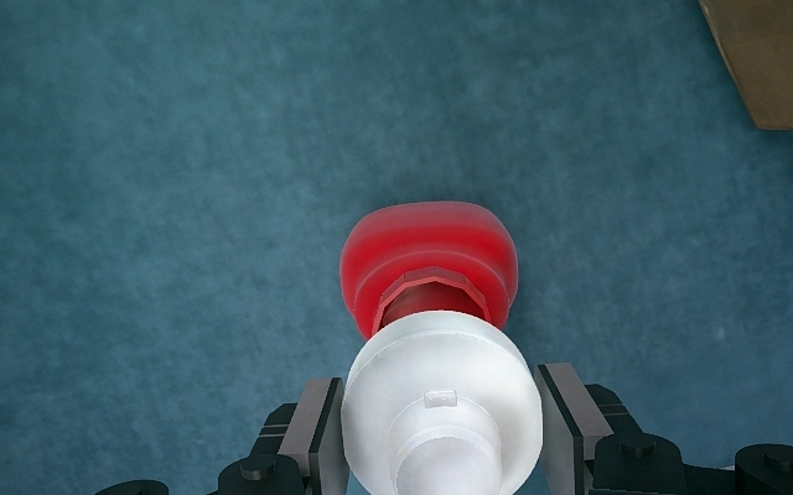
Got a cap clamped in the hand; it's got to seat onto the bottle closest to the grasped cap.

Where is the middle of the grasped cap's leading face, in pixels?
(439, 399)
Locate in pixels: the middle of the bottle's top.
(433, 335)
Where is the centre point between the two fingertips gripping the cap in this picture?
(441, 425)
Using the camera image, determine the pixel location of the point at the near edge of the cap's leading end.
(432, 309)
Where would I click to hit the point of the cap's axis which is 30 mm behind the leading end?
(445, 467)
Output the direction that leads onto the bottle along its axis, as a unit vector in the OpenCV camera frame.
[0.03, -0.20, 0.98]
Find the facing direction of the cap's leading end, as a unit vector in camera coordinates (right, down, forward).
[0.02, -0.21, 0.98]
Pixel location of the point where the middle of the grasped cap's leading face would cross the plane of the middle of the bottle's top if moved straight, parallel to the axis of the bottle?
(433, 326)
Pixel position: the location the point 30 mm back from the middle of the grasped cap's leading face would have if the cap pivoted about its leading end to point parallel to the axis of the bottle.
(444, 466)
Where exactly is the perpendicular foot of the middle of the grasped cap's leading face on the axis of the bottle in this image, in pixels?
(438, 411)
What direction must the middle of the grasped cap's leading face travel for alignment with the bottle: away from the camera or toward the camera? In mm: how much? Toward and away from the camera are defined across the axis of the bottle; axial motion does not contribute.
away, 2.8 mm
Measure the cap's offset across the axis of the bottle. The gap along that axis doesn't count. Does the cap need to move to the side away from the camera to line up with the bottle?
Yes
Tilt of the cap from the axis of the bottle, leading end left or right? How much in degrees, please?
0°
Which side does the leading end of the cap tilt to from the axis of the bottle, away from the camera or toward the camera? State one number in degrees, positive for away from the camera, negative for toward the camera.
0
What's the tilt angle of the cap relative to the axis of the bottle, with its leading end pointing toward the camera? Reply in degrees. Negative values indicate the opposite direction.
0
